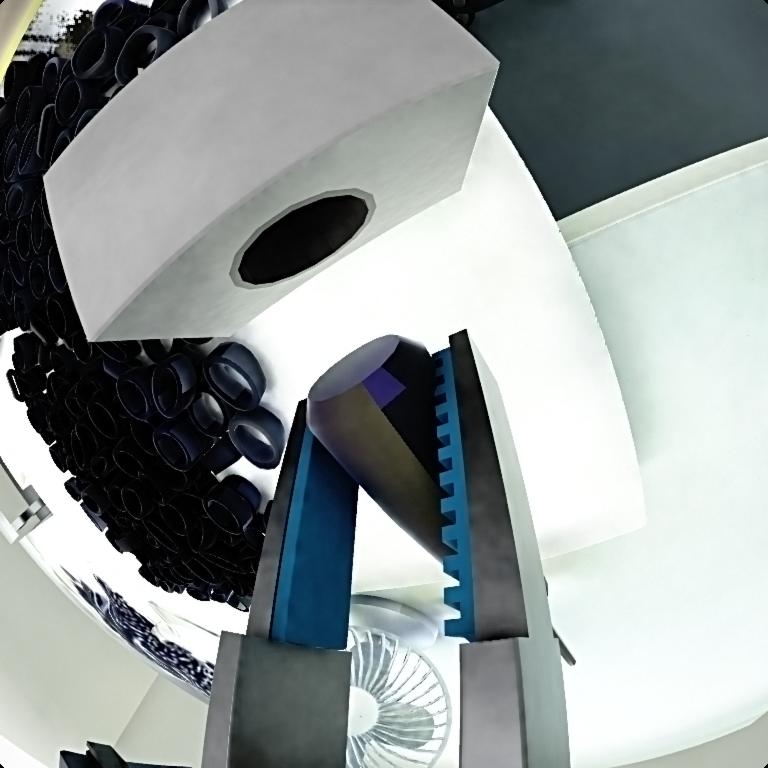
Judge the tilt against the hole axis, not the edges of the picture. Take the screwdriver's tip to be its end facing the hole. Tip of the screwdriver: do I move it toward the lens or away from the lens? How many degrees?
Away from the lens, 17°
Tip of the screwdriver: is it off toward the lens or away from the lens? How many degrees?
Toward the lens, 17°
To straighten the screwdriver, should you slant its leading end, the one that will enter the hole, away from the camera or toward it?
away
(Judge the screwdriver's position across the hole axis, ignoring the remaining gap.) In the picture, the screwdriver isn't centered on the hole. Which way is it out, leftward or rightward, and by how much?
Leftward, 4 mm
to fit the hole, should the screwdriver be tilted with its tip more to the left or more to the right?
right
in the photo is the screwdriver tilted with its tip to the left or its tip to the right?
left
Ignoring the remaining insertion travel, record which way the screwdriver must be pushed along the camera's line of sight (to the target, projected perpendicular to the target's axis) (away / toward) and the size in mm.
Away, 4 mm
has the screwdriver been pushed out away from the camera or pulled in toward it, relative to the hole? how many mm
pulled in toward the camera, 4 mm
